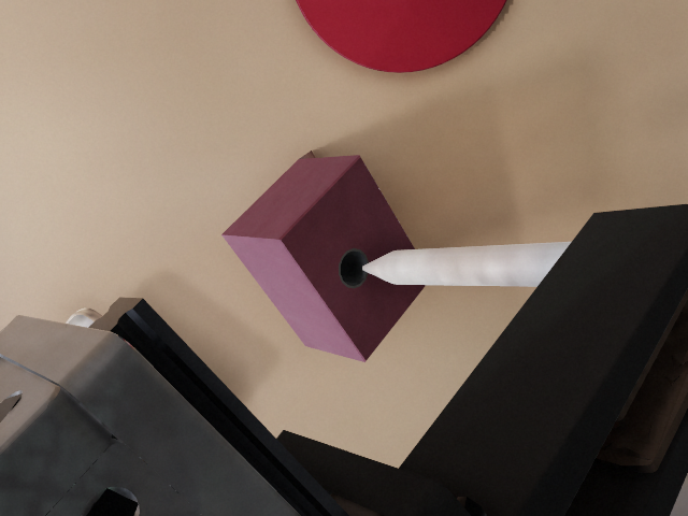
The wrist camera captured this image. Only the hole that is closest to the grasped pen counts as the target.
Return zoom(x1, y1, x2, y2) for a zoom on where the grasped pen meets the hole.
zoom(310, 200, 450, 340)
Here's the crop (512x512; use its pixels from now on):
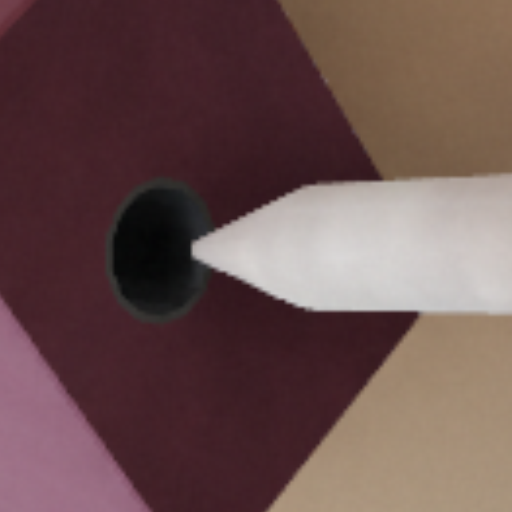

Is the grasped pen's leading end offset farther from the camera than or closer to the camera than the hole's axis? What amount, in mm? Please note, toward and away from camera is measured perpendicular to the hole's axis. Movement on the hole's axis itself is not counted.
farther, 3.1 mm

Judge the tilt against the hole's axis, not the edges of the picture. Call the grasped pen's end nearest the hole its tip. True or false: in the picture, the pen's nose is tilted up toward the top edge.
False

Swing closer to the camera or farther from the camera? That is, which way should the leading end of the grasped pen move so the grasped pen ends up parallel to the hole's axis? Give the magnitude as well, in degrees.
closer, 6 deg

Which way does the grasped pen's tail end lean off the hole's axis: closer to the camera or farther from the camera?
closer
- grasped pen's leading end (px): (195, 249)
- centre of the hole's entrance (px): (161, 250)
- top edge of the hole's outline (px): (169, 185)
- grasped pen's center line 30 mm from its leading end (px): (419, 245)
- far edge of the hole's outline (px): (209, 256)
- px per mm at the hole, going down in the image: 11.6
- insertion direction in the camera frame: [-0.64, -0.07, 0.77]
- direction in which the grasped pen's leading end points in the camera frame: [-0.56, 0.02, 0.83]
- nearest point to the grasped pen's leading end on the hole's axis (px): (167, 251)
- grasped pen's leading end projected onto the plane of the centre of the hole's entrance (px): (188, 248)
